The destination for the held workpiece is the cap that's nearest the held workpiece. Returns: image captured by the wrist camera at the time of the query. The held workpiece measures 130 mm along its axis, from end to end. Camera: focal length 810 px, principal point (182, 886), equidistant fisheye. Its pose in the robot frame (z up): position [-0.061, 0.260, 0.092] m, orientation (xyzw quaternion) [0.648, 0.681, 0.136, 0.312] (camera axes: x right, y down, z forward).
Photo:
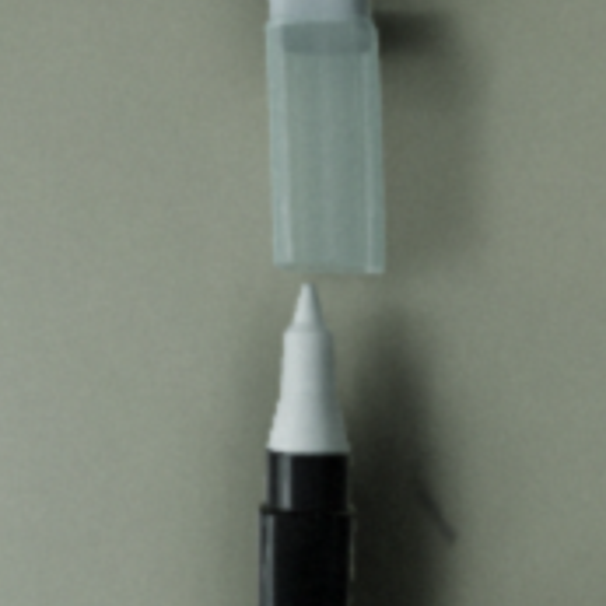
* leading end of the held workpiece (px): (309, 282)
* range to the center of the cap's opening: 8.6 cm
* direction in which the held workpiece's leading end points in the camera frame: [-0.03, -0.79, -0.61]
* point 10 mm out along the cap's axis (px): (330, 362)
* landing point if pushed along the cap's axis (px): (308, 266)
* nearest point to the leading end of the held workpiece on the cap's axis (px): (330, 284)
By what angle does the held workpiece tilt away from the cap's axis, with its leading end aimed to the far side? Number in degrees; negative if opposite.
0
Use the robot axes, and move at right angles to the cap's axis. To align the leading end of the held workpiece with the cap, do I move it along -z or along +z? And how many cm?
Hard to tell from this view: probably between 0.50 cm -z and 0.60 cm +z. I'd look again from closer, or from another side.
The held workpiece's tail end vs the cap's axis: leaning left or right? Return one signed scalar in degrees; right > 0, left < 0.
0
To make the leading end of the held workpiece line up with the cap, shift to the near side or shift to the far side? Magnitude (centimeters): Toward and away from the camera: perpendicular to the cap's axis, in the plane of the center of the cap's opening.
Hard to tell from this view: probably between 0.60 cm to the near side and 0.80 cm to the far side. I'd look again from closer, or from another side.
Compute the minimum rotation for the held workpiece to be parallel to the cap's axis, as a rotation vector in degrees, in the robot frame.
[0, 0, 0]
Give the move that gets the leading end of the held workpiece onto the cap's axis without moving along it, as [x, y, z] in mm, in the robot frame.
[0.0, 1.9, -1.9]
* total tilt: 0 degrees
